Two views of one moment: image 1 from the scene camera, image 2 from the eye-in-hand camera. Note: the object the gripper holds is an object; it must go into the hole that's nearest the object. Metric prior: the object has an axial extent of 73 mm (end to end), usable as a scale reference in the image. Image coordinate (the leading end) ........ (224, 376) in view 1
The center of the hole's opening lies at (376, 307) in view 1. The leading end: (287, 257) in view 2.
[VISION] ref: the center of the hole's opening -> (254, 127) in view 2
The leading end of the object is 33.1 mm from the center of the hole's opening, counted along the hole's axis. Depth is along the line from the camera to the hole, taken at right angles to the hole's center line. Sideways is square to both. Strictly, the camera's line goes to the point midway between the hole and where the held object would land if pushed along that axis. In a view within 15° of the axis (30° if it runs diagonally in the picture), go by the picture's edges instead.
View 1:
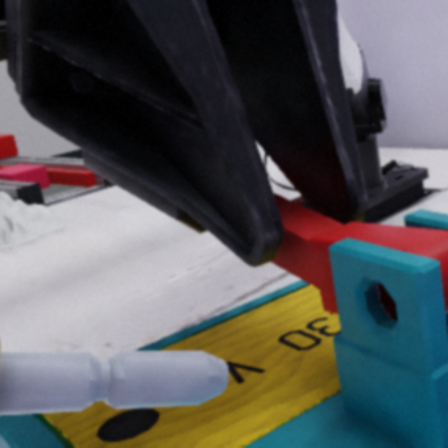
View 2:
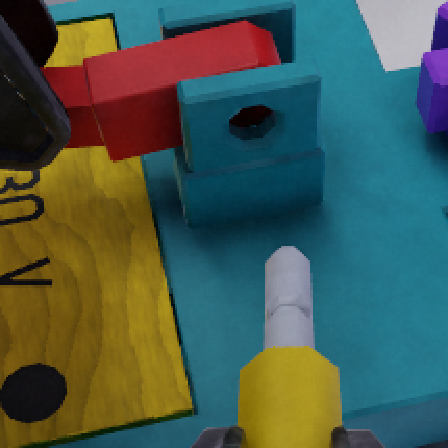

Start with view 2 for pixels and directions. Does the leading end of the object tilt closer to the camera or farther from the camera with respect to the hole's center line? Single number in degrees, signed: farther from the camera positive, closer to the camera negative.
22

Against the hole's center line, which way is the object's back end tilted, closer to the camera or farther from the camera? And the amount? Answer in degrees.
22° closer

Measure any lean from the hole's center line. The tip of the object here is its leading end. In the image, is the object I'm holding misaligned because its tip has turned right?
Yes

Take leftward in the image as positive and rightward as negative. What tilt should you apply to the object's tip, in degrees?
8°

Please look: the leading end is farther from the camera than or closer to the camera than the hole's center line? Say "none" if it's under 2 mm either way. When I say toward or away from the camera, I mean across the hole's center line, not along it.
none
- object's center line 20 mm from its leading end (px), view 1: (94, 380)
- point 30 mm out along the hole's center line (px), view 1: (243, 374)
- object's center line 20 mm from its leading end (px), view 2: (288, 325)
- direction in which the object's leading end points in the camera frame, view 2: [-0.01, -0.56, 0.83]
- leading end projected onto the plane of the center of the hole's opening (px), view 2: (251, 125)
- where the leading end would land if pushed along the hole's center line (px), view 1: (374, 303)

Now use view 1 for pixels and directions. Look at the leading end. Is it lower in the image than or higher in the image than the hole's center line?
higher
